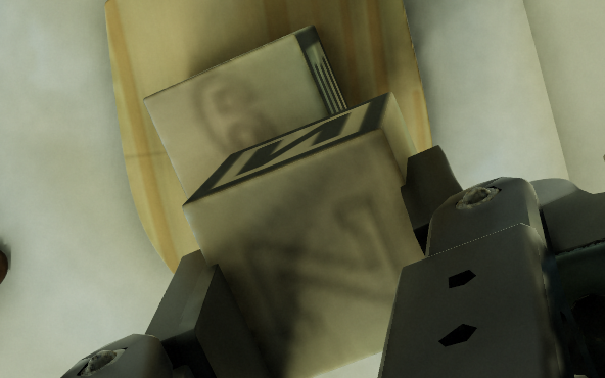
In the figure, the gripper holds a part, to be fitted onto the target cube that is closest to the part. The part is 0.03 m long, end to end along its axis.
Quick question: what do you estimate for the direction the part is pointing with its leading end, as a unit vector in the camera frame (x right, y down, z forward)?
[0.00, -0.17, 0.98]
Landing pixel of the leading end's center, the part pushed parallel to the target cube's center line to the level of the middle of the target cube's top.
(346, 194)
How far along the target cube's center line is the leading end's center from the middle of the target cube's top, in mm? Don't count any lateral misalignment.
Unclear from nearly end-on: about 4 to 22 mm. A side view would settle it.
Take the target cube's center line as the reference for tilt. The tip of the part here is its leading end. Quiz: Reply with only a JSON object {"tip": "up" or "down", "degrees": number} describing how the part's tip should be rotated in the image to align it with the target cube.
{"tip": "down", "degrees": 2.1}
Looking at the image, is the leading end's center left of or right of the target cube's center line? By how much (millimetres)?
Right, 17 mm
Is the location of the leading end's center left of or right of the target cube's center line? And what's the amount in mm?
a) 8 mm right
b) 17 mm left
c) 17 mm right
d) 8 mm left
c
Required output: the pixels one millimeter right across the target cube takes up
5.8
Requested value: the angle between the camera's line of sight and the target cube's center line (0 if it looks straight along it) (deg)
14.2°
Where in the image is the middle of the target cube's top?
(251, 143)
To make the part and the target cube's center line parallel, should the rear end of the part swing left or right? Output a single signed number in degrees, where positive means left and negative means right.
-0.2
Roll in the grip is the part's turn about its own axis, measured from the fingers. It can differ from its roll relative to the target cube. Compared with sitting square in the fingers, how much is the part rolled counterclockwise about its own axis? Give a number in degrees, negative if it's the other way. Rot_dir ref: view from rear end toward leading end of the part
-1.4
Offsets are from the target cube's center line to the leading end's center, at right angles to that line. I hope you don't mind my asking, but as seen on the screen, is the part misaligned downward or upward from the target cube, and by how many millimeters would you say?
Downward, 9 mm
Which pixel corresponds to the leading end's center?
(344, 202)
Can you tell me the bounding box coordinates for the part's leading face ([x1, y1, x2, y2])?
[228, 89, 457, 310]
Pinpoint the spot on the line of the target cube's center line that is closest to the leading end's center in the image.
(244, 150)
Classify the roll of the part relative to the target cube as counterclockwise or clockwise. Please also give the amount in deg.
Clockwise, 1.3°
